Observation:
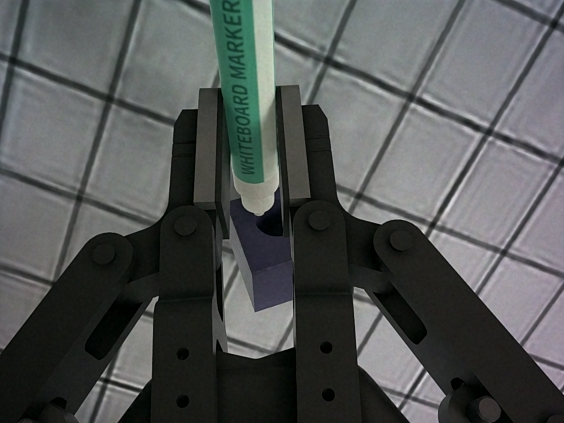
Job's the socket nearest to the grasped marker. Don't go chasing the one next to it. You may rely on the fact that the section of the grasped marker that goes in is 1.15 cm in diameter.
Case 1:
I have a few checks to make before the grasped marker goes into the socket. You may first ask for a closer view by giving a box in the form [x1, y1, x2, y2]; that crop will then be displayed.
[170, 130, 320, 280]
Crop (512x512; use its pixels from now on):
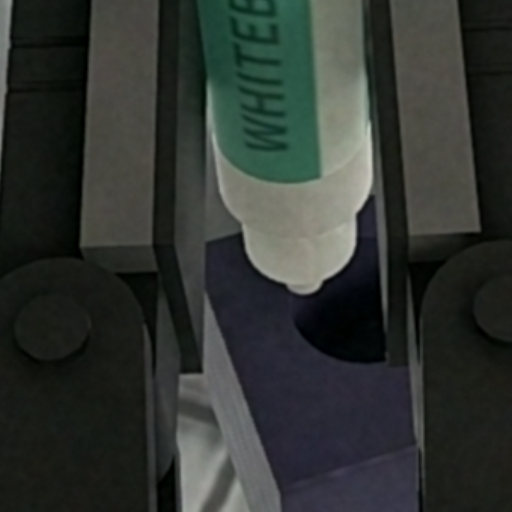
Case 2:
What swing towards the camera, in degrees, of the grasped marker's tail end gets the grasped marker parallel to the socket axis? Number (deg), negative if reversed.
1
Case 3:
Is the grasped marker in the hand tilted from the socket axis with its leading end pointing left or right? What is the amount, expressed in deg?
1° right
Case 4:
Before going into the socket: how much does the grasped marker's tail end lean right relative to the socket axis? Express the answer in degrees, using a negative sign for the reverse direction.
-1
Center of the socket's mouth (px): [364, 298]
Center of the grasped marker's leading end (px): [304, 289]
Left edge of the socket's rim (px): [288, 300]
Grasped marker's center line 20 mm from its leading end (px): [294, 171]
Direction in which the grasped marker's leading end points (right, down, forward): [0.01, 0.57, 0.82]
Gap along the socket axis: 2.0 mm
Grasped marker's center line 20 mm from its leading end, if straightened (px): [299, 173]
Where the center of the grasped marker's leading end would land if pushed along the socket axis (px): [305, 299]
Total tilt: 2°
